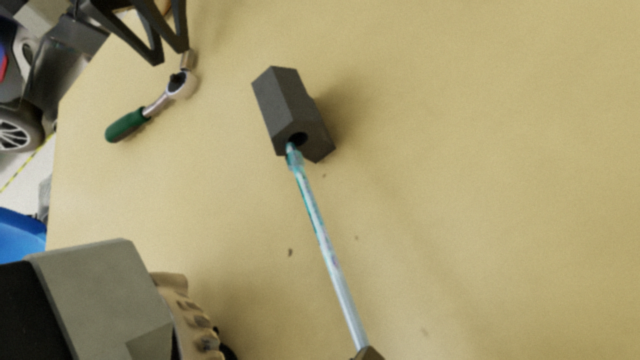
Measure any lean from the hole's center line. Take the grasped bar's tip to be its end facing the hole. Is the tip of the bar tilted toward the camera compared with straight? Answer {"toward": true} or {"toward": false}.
{"toward": false}
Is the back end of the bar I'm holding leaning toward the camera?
Yes.
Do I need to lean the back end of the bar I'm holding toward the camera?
No.
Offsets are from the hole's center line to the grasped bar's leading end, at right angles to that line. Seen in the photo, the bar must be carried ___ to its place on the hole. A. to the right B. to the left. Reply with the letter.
A
